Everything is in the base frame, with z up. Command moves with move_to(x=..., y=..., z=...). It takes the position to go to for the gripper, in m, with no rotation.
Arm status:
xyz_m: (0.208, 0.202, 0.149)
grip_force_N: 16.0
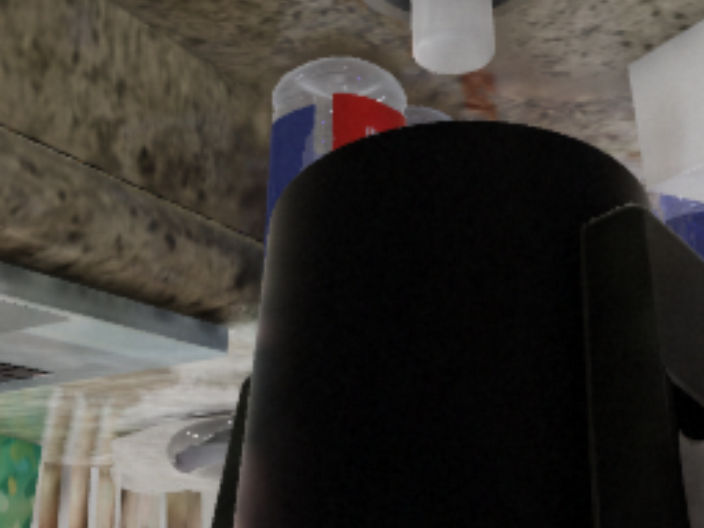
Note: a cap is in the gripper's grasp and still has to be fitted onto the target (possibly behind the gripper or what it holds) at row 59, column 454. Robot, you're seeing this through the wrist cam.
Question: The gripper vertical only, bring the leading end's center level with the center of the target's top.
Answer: move_to(x=0.208, y=0.202, z=0.124)

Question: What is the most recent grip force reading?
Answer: 16.0 N

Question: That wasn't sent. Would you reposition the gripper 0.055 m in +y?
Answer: move_to(x=0.208, y=0.257, z=0.149)
